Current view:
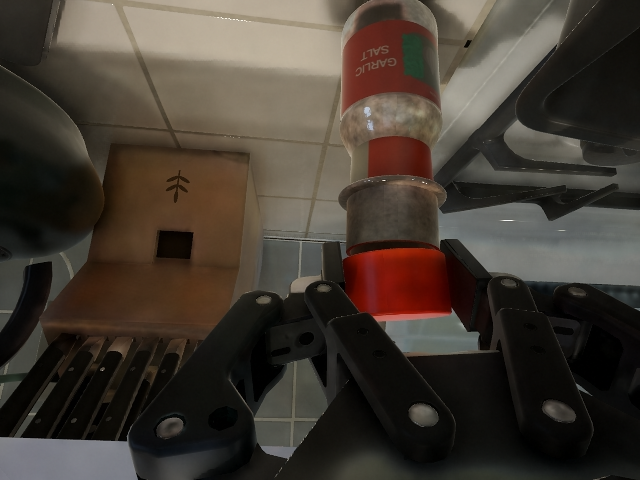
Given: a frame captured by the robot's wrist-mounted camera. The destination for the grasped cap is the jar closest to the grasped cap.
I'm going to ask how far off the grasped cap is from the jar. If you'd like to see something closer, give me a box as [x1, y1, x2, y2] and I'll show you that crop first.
[290, 160, 480, 350]
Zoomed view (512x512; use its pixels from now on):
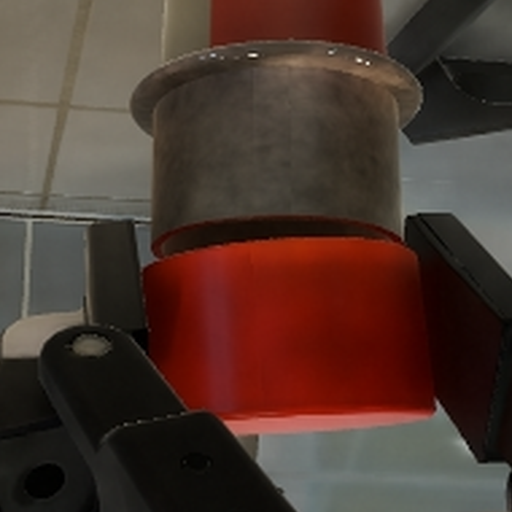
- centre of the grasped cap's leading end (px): [272, 269]
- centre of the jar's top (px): [275, 250]
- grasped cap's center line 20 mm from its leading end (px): [284, 401]
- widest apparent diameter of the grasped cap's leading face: 285 px
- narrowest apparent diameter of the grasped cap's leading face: 55 px
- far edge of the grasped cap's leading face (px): [272, 294]
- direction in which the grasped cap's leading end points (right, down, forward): [-0.04, -0.97, 0.26]
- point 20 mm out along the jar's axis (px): [277, 382]
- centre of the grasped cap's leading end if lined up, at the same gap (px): [275, 265]
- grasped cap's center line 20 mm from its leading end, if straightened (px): [274, 401]
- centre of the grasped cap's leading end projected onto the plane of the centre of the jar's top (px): [272, 254]

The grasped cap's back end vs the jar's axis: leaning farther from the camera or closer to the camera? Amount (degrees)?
farther, 2 deg

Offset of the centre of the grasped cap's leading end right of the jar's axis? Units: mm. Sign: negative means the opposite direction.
-0.5

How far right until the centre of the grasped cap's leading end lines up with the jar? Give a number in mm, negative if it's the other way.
0.5

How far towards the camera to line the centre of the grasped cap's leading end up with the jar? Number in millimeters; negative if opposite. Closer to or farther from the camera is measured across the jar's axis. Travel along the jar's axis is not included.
2.3

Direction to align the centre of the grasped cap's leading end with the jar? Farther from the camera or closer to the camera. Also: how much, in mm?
closer, 2.3 mm

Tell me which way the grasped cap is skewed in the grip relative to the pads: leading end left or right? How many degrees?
left, 1 deg

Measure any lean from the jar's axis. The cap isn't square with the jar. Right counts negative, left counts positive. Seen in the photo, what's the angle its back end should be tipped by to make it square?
4°

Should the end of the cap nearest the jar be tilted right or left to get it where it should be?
right
